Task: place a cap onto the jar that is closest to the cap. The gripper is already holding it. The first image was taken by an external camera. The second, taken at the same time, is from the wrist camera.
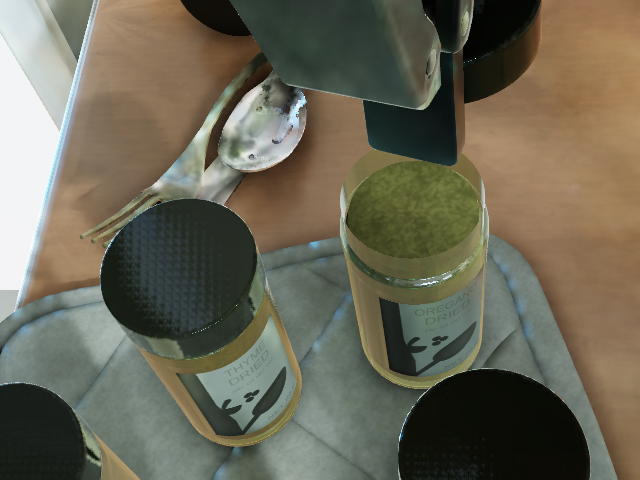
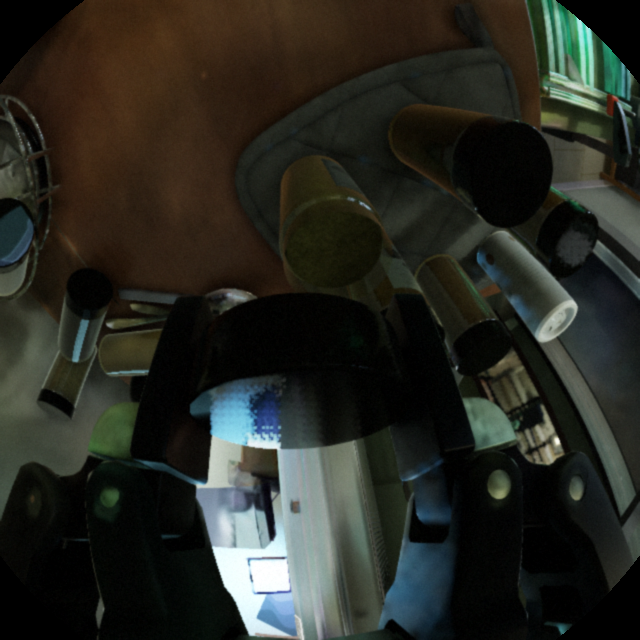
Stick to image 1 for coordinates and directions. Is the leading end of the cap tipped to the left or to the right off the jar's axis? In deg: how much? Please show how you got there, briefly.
Leading end at (447, 37)
10 mm back along its center line: (444, 6)
If it were straight, that would be at (447, 6)
The difference has a component of 2.7 px to the left
At about 4.38 px/mm, that's 2.7 / 4.38 = 0.6 mm
Its back end leans asin(0.6 / 10) = 3° that way, so its leading end points to the right
=> right, 3 degrees
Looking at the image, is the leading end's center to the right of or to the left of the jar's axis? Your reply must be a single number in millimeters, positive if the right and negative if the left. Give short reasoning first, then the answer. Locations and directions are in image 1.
Leading end at (447, 37), jar at (412, 213)
Gap along the axis ≈ 54.8 mm
Pushed straight on, it lands at (448, 171)
Its miss has a component of 37.2 px to the right
Scale that way ≈ 3.5 px/mm
Offset = 37.2 / 3.5 = 10.6 mm
=> +10.6
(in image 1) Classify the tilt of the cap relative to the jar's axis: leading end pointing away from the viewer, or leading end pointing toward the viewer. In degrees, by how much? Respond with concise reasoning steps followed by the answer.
If it were straight, the cap would be seen about 44° from end-on
It's seen about 46° from end-on
Its back end leans 46 - 44 = 2° away from the viewer, so its leading end points toward the viewer
=> toward, 2 degrees
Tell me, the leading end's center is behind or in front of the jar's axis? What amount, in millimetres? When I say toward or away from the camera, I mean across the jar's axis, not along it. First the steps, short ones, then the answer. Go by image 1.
Image 1: leading end at (447, 37), jar at (412, 213)
Image 2: leading end at (298, 364), jar at (335, 250)
Let g be the gap along the axis, d the offset away from image 1's camera, and s the offset to the right in image 1
s ≈ 10.6 mm
In image 1 it looks 41.5 mm out along the axis: 0.55 g + 0.84 d - 0.03 s = 41.5
In image 2 it looks -14.5 mm across the axis (right is positive): -1.0 d - 0.04 s = -14.5
Solving: g = 54.5 mm, d = 14.1 mm
=> behind, 14.1 mm
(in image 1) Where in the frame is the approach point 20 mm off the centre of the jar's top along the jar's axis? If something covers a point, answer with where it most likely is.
(410, 172)
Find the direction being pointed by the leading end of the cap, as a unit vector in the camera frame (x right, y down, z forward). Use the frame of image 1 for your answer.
[0.18, 0.55, 0.82]
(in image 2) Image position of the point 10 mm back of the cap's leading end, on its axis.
(300, 407)
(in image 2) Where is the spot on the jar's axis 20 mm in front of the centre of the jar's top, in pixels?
(344, 282)
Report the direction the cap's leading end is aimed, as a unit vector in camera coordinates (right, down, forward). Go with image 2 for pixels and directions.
[-0.10, -0.76, 0.64]
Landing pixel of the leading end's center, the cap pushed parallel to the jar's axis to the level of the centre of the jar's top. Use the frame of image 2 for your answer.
(290, 239)
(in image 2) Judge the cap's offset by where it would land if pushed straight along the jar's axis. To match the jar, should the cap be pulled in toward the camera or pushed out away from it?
Pushed out
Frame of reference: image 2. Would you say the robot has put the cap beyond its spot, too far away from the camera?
No
